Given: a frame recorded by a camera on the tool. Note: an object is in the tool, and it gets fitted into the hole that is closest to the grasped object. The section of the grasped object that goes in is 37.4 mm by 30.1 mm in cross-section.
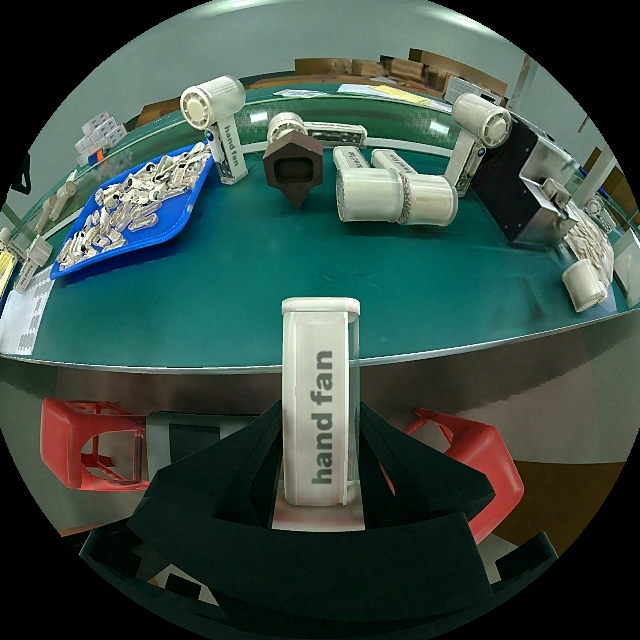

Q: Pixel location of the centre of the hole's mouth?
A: (293, 170)
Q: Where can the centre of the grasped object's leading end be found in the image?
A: (320, 305)
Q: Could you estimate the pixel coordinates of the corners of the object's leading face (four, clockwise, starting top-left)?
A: (279, 296), (362, 296), (352, 312), (288, 312)
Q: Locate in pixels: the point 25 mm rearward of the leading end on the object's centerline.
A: (320, 354)
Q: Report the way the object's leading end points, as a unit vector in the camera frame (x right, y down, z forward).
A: [0.00, -0.98, 0.20]
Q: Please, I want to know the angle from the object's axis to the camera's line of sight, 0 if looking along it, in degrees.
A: 75°
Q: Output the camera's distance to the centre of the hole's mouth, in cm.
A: 24.3 cm
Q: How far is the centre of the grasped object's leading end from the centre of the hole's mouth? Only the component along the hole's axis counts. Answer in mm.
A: 156.5 mm
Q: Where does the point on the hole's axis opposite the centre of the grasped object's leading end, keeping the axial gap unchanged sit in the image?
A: (275, 317)
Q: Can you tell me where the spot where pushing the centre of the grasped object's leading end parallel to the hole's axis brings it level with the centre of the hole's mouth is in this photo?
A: (319, 157)
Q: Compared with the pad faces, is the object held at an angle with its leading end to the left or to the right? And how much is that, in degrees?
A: Left, 2°
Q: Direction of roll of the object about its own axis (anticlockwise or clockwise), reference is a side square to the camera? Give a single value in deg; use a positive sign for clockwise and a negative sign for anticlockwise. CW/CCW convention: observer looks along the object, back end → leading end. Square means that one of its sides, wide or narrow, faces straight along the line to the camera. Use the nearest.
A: 0
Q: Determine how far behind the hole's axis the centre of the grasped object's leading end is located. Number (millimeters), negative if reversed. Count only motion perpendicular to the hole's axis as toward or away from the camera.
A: -16.9
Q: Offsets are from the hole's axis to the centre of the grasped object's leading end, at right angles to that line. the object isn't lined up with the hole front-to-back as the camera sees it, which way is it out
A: forward, toward the camera
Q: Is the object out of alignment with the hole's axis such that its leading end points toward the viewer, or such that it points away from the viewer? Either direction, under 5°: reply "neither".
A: Toward
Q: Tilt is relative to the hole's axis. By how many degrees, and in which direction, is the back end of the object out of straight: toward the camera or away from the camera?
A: 12°, away from the camera
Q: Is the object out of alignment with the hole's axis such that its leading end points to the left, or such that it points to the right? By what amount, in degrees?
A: Left, 1°
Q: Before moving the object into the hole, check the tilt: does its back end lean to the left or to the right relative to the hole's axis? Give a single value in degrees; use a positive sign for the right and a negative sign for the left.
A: 1
